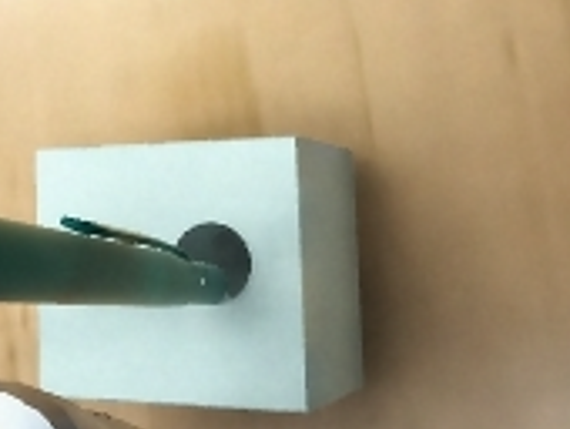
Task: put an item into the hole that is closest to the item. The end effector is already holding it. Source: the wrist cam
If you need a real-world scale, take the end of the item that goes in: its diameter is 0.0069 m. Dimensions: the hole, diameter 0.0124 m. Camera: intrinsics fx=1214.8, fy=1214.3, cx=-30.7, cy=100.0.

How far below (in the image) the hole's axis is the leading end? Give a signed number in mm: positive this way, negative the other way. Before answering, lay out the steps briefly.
Leading end at (209,284), hole at (211,263)
Gap along the axis ≈ 1.8 mm
Pushed straight in, it lands at (213,284)
Its miss has a component of 21.0 px toward the bottom of the picture
Scale that way ≈ 6.72 px/mm
Offset = 21.0 / 6.72 = 3.1 mm
Answer: +3.1
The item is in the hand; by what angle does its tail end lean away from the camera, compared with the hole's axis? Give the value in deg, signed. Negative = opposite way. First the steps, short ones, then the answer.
Leading end at (209,284)
50 mm back along its center line: (91,269)
If it were straight, that would be at (65,300)
The difference has a component of 27.7 px nearer to the camera
At about 8.02 px/mm, that's 27.7 / 8.02 = 3.5 mm
Its tail end leans asin(3.5 / 50) = 4° that way, so its leading end points further from the camera
Answer: -4
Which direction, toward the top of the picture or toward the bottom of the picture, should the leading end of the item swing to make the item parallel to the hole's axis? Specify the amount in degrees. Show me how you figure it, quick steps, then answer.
Leading end at (209,284)
50 mm back along its center line: (91,269)
If it were straight, that would be at (65,300)
The difference has a component of 28.3 px toward the top of the picture
At about 8.92 px/mm, that's 28.3 / 8.92 = 3.2 mm
Its tail end leans asin(3.2 / 50) = 4° that way, so its leading end points toward the bottom of the picture
Answer: 4° up
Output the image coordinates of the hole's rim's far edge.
(172,266)
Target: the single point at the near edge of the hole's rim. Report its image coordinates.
(251,259)
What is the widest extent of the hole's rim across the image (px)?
83
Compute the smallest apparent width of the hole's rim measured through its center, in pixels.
78
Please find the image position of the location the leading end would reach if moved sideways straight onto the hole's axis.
(207,263)
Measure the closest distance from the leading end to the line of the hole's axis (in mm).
3.1
